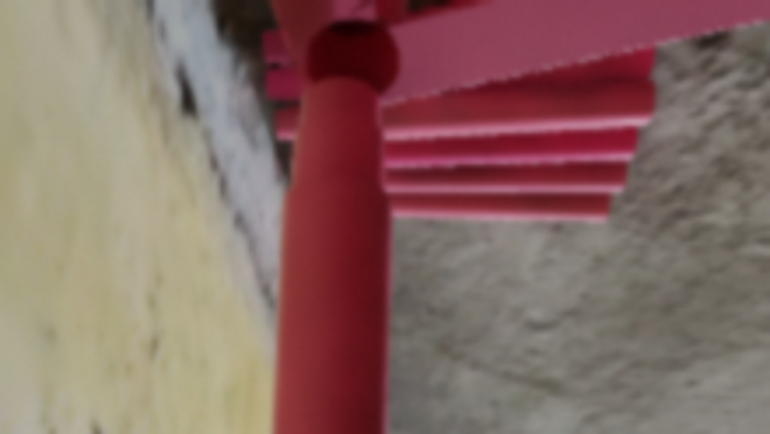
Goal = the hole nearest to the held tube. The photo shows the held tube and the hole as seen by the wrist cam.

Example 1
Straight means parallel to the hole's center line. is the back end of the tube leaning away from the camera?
yes
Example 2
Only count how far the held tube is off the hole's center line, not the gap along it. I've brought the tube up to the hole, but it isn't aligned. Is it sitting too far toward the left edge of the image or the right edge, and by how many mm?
The left edge, 2.4 mm
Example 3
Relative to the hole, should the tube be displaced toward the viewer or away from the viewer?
Toward the viewer
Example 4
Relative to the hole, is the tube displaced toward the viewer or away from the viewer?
Away from the viewer
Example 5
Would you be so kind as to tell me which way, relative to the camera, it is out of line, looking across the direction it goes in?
Away from the camera
